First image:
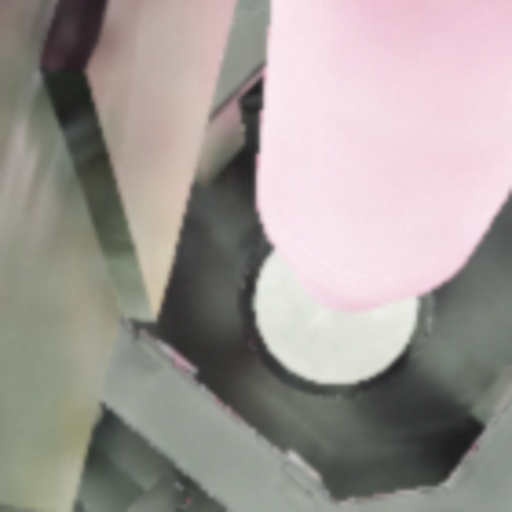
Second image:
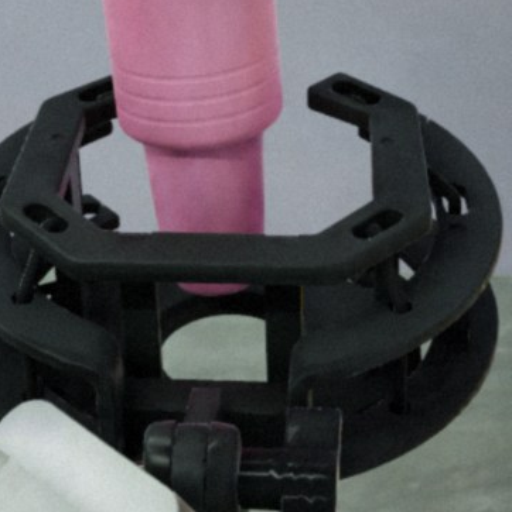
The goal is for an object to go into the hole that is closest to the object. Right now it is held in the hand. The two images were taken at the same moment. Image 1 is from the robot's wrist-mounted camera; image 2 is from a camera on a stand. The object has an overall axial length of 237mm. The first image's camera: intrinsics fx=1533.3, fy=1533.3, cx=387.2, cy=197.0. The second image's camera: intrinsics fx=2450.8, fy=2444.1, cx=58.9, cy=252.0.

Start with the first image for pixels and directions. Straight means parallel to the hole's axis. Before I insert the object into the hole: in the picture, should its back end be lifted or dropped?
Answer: Dropped
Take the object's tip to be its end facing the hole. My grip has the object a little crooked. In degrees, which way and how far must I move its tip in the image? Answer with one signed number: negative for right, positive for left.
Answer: -2°
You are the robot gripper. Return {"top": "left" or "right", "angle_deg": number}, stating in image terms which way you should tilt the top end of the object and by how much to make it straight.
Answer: {"top": "left", "angle_deg": 2}
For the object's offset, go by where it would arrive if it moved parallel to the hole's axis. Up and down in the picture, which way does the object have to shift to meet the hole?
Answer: Down
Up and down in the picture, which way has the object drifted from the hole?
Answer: Up
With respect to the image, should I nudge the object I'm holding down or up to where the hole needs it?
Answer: down
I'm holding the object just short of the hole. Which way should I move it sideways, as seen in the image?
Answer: Left.
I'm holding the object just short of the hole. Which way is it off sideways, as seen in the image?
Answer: Right.
